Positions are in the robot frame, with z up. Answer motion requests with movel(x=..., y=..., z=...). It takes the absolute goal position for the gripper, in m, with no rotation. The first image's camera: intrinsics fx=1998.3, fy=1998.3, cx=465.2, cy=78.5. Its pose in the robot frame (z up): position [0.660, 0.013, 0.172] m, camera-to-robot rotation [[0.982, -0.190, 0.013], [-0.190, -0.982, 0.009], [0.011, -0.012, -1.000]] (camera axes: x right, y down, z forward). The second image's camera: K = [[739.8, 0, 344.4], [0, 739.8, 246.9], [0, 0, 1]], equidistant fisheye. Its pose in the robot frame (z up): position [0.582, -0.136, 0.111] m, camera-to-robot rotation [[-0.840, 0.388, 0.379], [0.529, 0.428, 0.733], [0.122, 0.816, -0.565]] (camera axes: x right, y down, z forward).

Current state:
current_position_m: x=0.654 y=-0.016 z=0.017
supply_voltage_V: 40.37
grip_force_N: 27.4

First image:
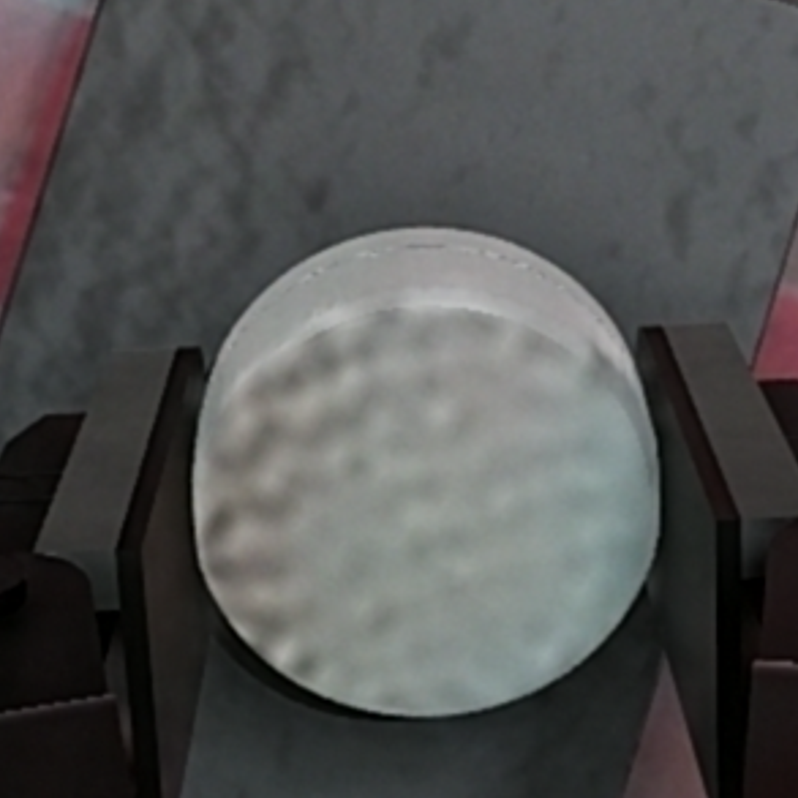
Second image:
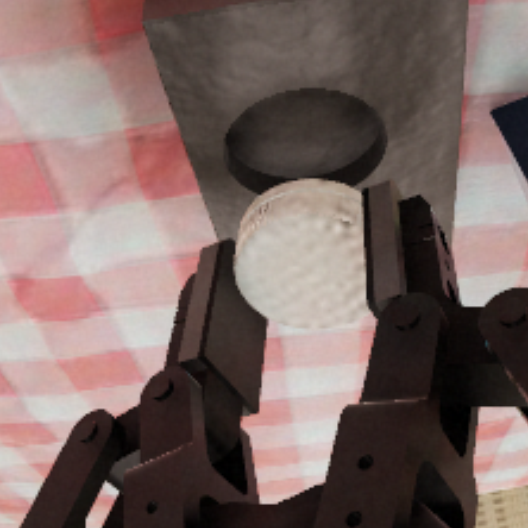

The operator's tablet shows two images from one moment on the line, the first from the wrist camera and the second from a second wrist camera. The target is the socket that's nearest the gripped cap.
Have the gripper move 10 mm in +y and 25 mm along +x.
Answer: movel(x=0.679, y=-0.006, z=0.017)

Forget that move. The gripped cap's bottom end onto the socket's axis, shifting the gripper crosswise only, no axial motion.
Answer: movel(x=0.649, y=-0.024, z=0.017)
